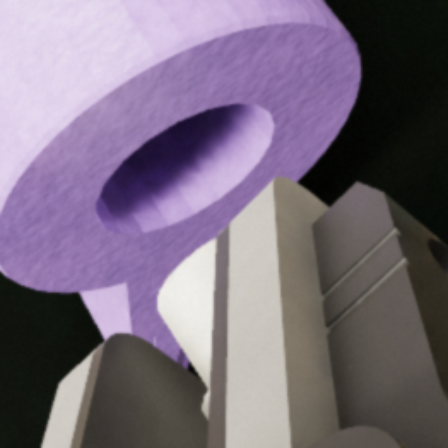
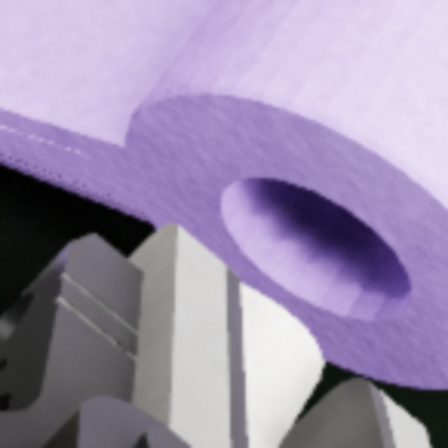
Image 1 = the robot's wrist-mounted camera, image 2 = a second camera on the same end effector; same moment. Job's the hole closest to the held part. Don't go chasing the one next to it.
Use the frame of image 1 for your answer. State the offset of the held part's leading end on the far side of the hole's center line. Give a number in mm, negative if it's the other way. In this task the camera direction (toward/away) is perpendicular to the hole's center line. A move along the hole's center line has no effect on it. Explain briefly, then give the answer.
Image 1: leading end at (223, 262), hole at (187, 172)
Image 2: leading end at (252, 323), hole at (315, 251)
Let g be the gap along the axis, d the offset away from image 1's camera, and s the offset to the right in image 1
s ≈ -1.7 mm
In image 1 it looks 9.0 mm out along the axis: 0.9 g + 0.43 d = 9.0
In image 2 it looks -1.3 mm across the axis (right is positive): -0.71 d + 0.7 s = -1.3
Solving: g = 9.9 mm, d = 0.2 mm
Answer: 0.2

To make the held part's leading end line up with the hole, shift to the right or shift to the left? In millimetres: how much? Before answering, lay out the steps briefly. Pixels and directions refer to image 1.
Leading end at (223, 262), hole at (187, 172)
Gap along the axis ≈ 9.9 mm
Pushed straight in, it lands at (172, 181)
Its miss has a component of 17.6 px to the left
Scale that way ≈ 10.16 px/mm
Offset = 17.6 / 10.16 = 1.7 mm
Answer: Right, 1.7 mm

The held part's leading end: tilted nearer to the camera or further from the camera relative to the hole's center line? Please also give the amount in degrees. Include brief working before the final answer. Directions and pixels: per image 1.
If it were straight, the held part would be seen about 70° from end-on
It's seen about 71° from end-on
Its back end leans 71 - 70 = 1° further from the camera, so its leading end points nearer to the camera
Answer: Nearer, 1°

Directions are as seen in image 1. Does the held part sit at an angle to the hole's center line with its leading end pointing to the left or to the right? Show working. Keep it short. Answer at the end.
Leading end at (223, 262)
10 mm back along its center line: (281, 347)
If it were straight, that would be at (278, 349)
The difference has a component of 3.0 px to the right
At about 11.01 px/mm, that's 3.0 / 11.01 = 0.3 mm
Its back end leans asin(0.3 / 10) = 2° that way, so its leading end points to the left
Answer: Left
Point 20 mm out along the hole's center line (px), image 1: (295, 339)
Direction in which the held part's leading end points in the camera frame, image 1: [-0.55, -0.68, 0.48]
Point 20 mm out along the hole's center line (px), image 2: (204, 425)
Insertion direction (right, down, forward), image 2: [0.50, -0.77, 0.40]
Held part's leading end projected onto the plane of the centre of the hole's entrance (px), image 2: (306, 239)
